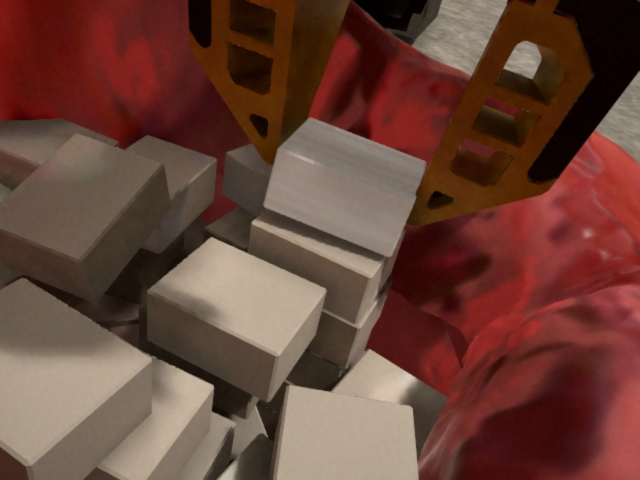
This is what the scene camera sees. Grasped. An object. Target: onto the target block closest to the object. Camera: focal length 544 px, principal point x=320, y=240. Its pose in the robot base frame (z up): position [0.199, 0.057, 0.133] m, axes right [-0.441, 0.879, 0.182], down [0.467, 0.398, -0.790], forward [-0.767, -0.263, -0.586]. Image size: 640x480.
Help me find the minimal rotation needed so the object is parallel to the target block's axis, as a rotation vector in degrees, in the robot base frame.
[4, 4, 0]
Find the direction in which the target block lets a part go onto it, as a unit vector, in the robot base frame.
[0.00, 0.00, -1.00]
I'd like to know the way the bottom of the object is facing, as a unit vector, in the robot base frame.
[0.08, -0.06, -0.99]
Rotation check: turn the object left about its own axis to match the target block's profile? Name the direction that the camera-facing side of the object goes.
Yes
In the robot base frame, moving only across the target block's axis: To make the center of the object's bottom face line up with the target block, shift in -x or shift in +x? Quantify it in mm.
+x, 3.9 mm
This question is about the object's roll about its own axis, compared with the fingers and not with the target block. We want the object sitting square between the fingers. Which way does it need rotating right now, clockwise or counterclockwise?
It needs rotating clockwise, by 2.3°.
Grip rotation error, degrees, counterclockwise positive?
+2.3°
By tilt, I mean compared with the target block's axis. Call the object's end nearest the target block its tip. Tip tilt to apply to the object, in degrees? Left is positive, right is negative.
-4.8°
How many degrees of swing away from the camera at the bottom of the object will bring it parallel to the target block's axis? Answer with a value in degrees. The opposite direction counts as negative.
3.2
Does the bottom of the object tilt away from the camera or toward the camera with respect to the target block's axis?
Toward
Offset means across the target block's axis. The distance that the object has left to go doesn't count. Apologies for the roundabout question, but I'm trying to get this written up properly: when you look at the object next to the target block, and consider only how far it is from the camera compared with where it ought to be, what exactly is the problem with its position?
It's too far from the camera
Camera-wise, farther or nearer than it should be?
Farther
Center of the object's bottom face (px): x=338, y=210
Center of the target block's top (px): x=331, y=224
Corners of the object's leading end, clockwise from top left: x=294, y=169, x=405, y=213, x=390, y=259, x=261, y=207
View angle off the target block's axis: 56.0°
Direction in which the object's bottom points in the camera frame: [-0.27, 0.80, 0.54]
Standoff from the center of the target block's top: 2.5 mm
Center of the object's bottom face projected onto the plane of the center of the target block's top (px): x=336, y=217
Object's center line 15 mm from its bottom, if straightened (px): x=349, y=163
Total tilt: 5.7°
